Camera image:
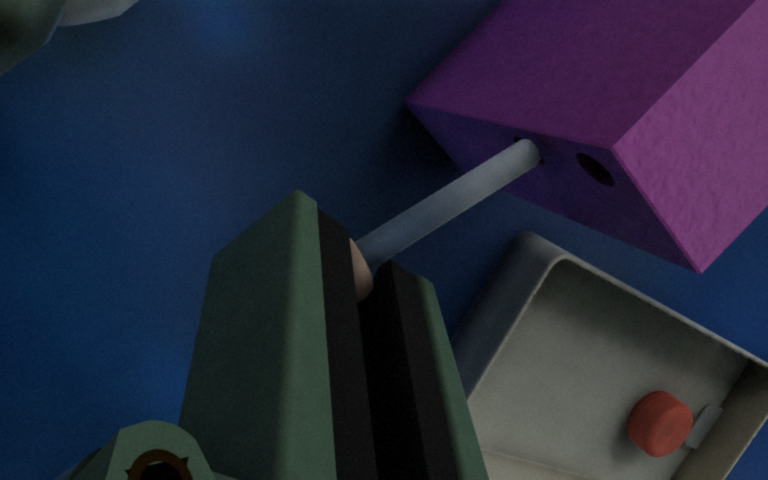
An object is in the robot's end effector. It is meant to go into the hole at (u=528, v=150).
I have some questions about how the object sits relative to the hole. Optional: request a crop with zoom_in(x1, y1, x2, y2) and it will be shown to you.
zoom_in(380, 60, 630, 310)
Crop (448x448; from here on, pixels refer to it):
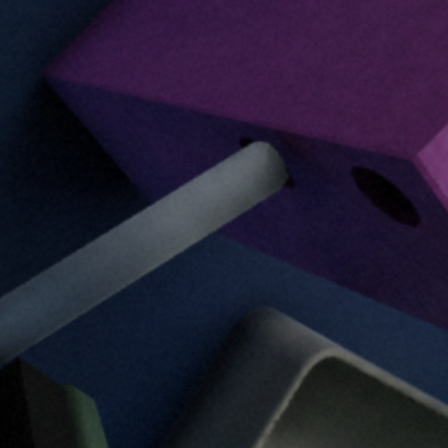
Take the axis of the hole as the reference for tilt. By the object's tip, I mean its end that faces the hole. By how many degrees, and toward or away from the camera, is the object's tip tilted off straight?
9 degrees, away from the camera.
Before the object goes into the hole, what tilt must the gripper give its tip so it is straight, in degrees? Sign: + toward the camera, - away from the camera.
+9°
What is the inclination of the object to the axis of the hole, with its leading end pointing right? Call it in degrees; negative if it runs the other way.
14
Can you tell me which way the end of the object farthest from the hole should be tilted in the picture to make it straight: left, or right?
Right
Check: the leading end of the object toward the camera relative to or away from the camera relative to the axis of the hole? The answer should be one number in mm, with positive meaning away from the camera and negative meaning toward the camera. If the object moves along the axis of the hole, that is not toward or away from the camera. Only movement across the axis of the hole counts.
-9.1
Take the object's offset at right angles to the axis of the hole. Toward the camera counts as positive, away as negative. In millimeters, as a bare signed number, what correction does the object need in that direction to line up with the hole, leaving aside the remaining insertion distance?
-9.1
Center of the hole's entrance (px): (266, 162)
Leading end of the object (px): (274, 161)
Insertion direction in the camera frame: [0.70, -0.71, 0.03]
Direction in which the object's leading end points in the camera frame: [0.85, -0.51, 0.17]
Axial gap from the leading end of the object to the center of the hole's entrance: 1.8 mm
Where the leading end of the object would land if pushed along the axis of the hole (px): (286, 149)
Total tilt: 16°
